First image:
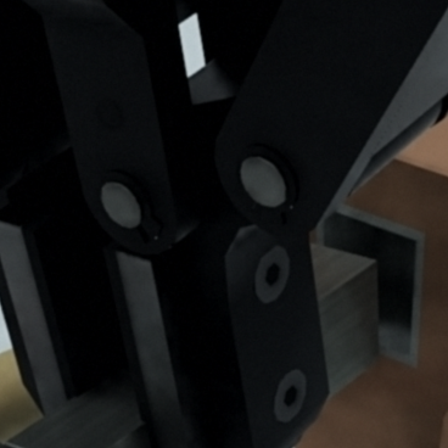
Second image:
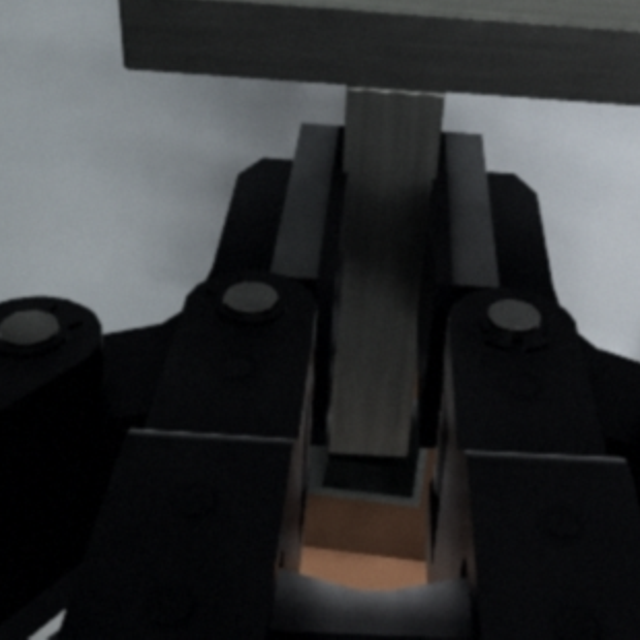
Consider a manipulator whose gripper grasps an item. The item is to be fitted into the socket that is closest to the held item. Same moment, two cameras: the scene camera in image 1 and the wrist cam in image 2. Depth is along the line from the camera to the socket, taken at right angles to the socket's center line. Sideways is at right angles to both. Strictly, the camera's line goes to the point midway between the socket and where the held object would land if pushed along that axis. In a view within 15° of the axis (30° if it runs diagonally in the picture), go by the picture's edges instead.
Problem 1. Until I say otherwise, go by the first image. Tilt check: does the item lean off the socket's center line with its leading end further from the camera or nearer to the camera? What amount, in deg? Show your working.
If it were straight, the item would be seen about 46° from end-on
It's seen about 43° from end-on
Its back end leans 46 - 43 = 3° nearer to the camera, so its leading end points further from the camera
So: 3 degrees further
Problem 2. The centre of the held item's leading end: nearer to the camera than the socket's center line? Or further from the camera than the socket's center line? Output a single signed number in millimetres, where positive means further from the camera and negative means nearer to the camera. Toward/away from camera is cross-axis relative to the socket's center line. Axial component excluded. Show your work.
The first image: leading end at [346, 300], socket at [367, 283]
The second image: leading end at [370, 416], socket at [369, 444]
Let g be the gap along the axis, d the offset away from the first image's camera, and s the offset downward in the first image
s ≈ -0.1 mm
In the first image it looks 3.7 mm out along the axis: 0.7 g + 0.71 d = 3.7
In the second image it looks -0.1 mm across the axis (right is positive): 0.7 d - 0.72 s = -0.1
Solving: g = 5.5 mm, d = -0.2 mm
So: -0.2
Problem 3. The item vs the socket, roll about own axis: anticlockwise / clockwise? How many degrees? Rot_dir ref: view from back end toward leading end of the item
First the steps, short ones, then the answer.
Across its leading end, its midline runs from [344, 250] to [347, 349]
Matched to the socket, that would run from [349, 251] to [343, 347]
So it's rolled about 6° anticlockwise
So: 6 degrees anticlockwise
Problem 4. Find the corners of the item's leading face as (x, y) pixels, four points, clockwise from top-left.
[311, 241], [378, 259], [380, 359], [315, 339]
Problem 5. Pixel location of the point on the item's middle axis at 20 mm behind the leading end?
[259, 362]
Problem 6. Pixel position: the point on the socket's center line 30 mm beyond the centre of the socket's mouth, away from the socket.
[240, 391]
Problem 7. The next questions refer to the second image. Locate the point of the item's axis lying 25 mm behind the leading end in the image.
[380, 284]
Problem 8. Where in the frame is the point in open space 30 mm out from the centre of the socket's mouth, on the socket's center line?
[379, 278]
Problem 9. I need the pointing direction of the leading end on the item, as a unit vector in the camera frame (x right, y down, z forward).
[-0.09, 0.80, 0.59]
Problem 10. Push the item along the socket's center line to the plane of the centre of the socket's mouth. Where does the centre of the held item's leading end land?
[368, 445]
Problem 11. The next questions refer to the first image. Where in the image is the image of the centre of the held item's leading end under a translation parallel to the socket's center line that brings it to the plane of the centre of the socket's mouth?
[368, 281]
